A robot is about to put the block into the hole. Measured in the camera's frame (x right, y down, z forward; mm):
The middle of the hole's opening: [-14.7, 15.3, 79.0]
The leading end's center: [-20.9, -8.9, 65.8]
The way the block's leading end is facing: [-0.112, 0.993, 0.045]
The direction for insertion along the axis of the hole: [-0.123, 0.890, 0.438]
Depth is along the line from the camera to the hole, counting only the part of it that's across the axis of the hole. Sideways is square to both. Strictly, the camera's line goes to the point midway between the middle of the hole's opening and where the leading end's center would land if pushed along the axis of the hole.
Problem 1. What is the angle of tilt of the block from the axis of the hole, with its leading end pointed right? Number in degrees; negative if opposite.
-5
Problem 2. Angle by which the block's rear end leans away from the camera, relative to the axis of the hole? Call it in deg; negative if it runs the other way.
23
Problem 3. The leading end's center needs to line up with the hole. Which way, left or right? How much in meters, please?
Right, 0.0095 m
